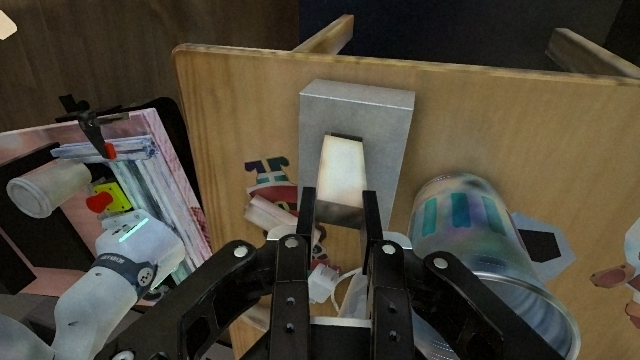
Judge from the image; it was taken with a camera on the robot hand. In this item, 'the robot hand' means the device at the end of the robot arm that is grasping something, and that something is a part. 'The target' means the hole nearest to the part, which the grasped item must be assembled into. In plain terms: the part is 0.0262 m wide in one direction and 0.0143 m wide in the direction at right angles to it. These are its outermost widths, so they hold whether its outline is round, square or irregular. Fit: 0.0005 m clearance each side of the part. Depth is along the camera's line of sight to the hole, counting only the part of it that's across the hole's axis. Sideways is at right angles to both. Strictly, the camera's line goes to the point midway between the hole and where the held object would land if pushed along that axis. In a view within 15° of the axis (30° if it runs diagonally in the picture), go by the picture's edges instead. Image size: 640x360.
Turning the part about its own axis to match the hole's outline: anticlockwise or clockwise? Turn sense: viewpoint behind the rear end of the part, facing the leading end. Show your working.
Across its leading end, its midline runs from (322, 143) to (359, 151)
Matched to the hole, that would run from (322, 146) to (360, 148)
So it's rolled about 8° clockwise
So: anticlockwise
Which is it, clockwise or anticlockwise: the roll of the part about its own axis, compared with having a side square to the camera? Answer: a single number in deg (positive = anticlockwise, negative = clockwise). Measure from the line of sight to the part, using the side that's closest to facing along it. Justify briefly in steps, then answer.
Across its leading end, its midline runs from (322, 143) to (359, 151)
Square to the camera, that would run from (322, 147) to (360, 147)
So it's rolled about 12° clockwise
So: -12
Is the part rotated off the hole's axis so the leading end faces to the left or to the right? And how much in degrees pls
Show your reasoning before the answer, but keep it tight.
Leading end at (341, 147)
50 mm back along its center line: (340, 187)
If it were straight, that would be at (322, 184)
The difference has a component of 17.4 px to the right
At about 1.78 px/mm, that's 17.4 / 1.78 = 9.8 mm
Its rear end leans asin(9.8 / 50) = 11° that way, so its leading end points to the left
So: 11° left
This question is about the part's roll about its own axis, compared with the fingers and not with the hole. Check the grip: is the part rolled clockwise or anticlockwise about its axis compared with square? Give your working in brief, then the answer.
Across its leading end, its midline runs from (322, 143) to (359, 151)
Square in the fingers, that would run from (322, 146) to (360, 148)
So it's rolled about 9° clockwise
So: clockwise
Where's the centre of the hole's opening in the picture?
(342, 144)
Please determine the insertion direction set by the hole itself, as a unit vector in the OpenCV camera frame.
[0.27, -0.50, 0.82]
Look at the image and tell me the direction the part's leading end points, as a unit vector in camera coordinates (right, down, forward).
[0.07, -0.53, 0.85]
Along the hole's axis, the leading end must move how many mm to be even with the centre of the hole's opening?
5.5 mm
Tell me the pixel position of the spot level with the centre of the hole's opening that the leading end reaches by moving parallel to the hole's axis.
(343, 144)
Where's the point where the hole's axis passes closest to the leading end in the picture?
(340, 147)
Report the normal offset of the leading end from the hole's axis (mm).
0.5
